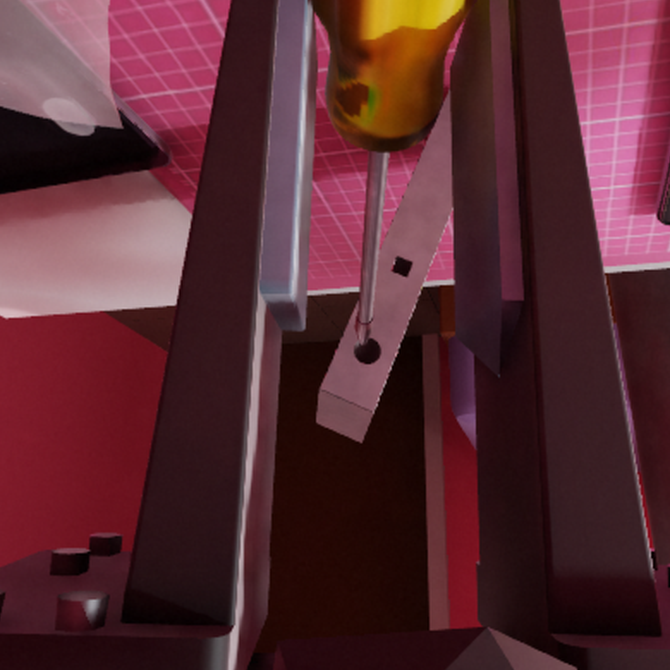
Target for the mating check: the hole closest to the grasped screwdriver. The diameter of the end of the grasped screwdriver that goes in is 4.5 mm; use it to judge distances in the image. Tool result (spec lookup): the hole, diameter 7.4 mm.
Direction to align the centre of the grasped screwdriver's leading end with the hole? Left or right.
right
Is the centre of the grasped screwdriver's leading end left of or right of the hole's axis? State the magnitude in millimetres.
left, 2 mm
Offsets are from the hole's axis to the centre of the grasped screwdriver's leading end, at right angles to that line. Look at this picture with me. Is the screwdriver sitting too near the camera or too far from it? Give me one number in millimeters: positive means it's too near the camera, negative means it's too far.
+3 mm
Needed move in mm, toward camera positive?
-3 mm
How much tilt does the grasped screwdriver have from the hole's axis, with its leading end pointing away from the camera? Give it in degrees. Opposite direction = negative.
-1
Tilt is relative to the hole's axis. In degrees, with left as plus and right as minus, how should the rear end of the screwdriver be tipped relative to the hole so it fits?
-3°
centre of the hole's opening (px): (367, 350)
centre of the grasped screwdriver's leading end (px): (362, 340)
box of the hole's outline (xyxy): [353, 337, 380, 364]
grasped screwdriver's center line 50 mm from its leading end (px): (369, 253)
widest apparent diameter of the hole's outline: 27 px
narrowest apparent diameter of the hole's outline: 26 px
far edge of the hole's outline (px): (370, 337)
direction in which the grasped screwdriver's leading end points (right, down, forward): [-0.01, 0.54, 0.84]
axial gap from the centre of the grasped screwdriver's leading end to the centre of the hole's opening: 16 mm
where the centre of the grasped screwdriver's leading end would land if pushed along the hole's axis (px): (358, 358)
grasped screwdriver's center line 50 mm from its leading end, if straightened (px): (382, 261)
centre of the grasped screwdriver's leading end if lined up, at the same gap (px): (372, 332)
